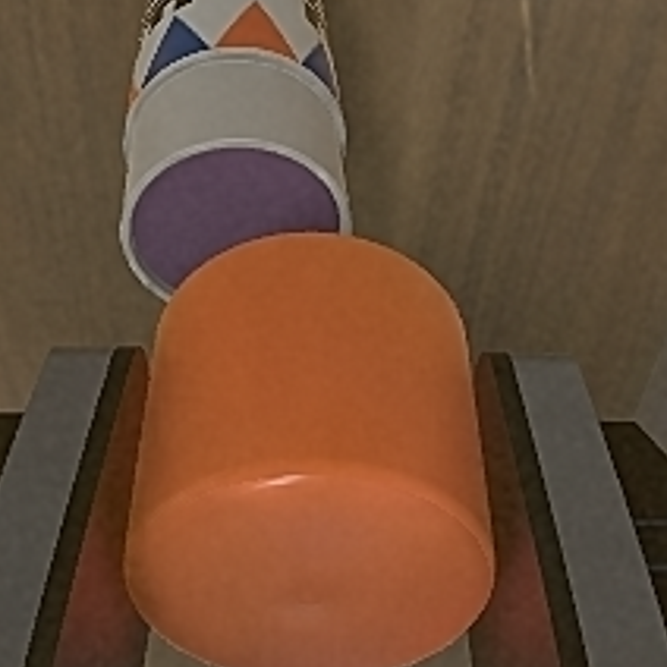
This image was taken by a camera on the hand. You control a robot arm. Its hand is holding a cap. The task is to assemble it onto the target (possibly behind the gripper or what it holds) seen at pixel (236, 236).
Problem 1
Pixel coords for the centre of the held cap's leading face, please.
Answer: [310, 360]
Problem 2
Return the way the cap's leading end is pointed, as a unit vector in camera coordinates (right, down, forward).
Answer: [0.00, -0.74, 0.68]
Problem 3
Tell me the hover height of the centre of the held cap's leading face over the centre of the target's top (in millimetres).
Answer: 23
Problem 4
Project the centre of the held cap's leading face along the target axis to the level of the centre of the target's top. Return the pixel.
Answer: [295, 202]
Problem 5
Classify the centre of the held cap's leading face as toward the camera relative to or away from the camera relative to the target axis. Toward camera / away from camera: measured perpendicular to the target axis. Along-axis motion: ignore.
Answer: toward
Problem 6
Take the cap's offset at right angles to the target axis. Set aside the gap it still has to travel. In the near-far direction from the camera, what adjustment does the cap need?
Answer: Move it farther from the camera.
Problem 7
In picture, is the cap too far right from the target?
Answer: Yes
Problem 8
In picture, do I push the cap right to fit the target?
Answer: No
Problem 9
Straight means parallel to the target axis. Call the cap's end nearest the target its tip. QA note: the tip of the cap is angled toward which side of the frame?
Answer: Right
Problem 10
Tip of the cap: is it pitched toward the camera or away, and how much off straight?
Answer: Away, 4.6°
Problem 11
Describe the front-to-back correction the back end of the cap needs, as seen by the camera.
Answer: Leaning away from the camera
